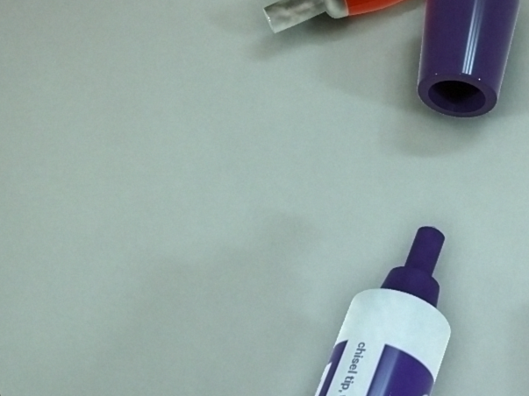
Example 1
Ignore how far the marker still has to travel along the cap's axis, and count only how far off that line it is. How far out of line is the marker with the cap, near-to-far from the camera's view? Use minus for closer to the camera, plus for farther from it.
-7.5 mm
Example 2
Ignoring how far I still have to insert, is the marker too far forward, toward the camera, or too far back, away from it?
It's too far forward.
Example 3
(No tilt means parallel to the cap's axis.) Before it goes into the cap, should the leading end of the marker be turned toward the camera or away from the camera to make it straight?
toward
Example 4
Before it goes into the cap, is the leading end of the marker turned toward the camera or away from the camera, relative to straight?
away
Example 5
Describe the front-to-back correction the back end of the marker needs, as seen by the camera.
Leaning away from the camera
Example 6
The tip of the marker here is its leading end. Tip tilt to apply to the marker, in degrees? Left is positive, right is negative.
+8.5°
